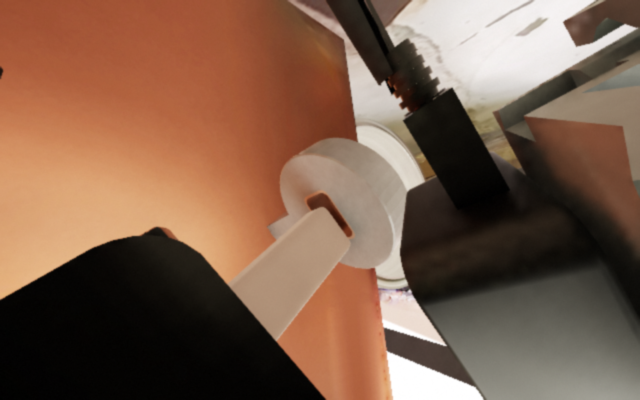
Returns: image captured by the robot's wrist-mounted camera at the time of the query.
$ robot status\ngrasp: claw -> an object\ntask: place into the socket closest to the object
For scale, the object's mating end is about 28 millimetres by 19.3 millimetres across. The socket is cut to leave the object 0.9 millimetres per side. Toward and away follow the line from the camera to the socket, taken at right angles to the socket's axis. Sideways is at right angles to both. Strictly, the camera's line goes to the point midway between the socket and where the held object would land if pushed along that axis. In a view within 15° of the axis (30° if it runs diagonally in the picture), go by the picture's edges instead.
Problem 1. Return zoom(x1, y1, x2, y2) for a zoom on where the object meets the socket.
zoom(230, 140, 410, 320)
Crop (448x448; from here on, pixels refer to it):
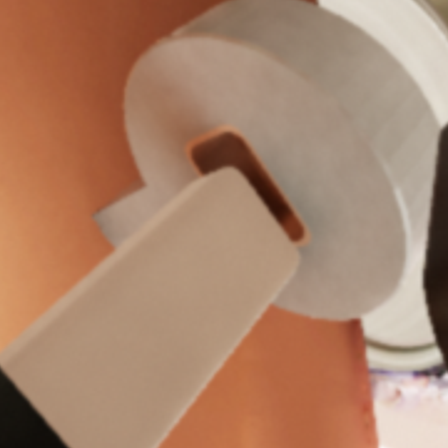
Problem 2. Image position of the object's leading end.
(250, 215)
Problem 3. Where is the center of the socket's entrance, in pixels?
(244, 192)
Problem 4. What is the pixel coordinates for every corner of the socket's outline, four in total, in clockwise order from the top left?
(184, 150), (235, 126), (311, 239), (252, 247)
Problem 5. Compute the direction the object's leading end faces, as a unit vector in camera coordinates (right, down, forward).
[0.60, -0.53, 0.60]
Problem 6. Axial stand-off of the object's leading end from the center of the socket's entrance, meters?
0.0021 m
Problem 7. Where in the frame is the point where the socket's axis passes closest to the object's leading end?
(239, 198)
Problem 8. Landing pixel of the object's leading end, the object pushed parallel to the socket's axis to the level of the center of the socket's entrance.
(256, 210)
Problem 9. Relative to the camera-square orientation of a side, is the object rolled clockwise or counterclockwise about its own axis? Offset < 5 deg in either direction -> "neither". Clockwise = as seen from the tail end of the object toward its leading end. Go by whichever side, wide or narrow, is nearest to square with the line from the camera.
clockwise
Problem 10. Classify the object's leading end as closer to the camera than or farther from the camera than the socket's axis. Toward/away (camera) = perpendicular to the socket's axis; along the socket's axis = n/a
farther
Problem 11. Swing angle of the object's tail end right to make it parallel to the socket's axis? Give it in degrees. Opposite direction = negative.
0
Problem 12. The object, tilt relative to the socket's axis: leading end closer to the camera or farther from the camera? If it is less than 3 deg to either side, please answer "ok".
ok
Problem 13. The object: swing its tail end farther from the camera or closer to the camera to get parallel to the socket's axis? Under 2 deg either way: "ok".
ok
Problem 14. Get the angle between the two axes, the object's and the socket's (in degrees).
1
